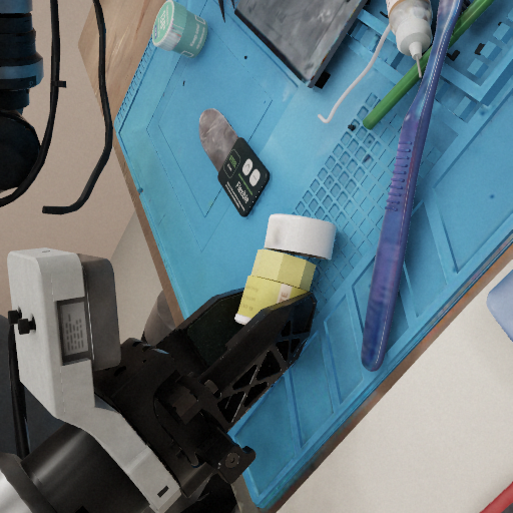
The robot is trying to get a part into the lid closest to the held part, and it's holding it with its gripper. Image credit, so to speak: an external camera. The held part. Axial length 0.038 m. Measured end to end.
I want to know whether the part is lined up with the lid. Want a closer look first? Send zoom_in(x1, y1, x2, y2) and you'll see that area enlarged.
zoom_in(220, 170, 390, 340)
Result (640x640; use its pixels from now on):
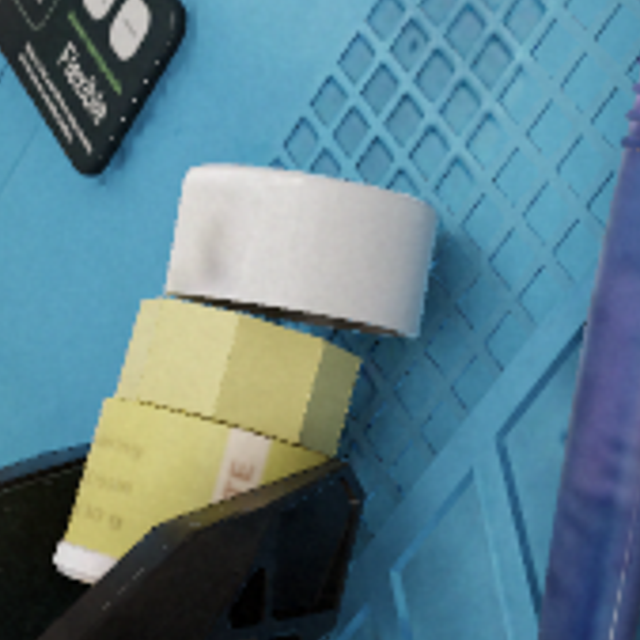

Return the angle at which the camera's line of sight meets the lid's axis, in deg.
87 degrees

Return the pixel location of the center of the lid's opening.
(290, 315)

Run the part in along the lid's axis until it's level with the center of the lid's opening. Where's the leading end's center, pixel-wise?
(254, 309)

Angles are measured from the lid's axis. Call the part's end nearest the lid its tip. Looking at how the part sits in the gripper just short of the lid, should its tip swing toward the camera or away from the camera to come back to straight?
Its tip should swing 4° toward the camera.

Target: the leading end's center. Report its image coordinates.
(250, 329)

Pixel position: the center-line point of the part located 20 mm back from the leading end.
(210, 472)

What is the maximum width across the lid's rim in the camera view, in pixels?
237 px

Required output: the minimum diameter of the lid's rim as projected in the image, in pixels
12 px

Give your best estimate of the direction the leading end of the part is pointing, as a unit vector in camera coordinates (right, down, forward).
[0.27, -0.96, 0.09]

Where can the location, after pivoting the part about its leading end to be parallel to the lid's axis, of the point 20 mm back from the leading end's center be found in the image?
(225, 475)

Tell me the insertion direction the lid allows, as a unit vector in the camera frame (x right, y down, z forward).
[0.17, -0.98, 0.03]

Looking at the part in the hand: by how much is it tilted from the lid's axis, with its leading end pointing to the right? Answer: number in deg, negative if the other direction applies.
6

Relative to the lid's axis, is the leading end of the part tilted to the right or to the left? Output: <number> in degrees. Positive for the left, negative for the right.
-6

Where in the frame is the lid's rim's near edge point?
(293, 309)

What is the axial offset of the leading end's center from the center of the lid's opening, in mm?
3 mm

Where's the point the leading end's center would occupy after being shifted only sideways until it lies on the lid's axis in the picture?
(287, 335)
